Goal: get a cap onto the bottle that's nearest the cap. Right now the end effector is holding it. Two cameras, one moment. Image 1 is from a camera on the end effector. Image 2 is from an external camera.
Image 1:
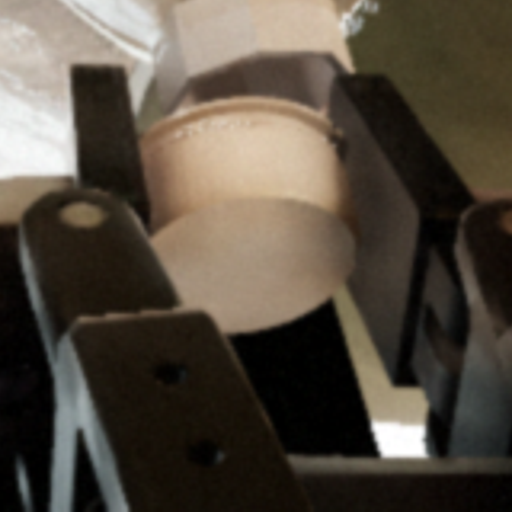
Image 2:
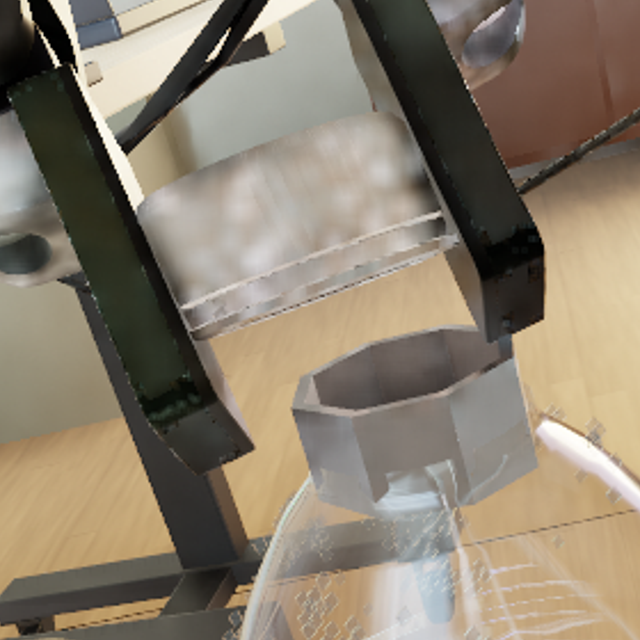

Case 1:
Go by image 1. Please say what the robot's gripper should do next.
Swing the cap's back end 16 degrees away from the camera, pivoting on its leading end. Shift the cap 6.1 mm right. Then slide it straight on.
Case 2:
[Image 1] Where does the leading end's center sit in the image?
(228, 178)
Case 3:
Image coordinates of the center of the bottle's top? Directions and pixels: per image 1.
(259, 97)
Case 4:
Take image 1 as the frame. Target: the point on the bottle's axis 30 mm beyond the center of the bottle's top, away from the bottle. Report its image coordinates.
(315, 324)
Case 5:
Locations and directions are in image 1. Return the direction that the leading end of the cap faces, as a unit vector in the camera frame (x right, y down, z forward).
[-0.08, -0.67, 0.74]
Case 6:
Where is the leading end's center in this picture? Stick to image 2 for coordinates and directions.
(324, 296)
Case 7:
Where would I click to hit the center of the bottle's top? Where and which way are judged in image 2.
(402, 367)
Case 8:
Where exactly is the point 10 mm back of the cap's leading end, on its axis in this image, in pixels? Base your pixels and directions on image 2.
(287, 199)
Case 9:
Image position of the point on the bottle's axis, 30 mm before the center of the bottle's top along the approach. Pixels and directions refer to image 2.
(324, 72)
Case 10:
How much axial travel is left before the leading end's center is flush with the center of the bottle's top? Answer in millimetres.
9.9 mm
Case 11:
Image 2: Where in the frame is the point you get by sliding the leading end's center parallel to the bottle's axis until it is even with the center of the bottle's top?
(350, 388)
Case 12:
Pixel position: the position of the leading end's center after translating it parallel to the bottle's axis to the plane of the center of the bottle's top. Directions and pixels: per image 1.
(212, 108)
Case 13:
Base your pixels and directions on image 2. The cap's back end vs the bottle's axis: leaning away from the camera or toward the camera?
Away
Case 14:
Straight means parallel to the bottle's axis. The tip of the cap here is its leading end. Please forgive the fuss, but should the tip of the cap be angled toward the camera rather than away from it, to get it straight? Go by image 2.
No
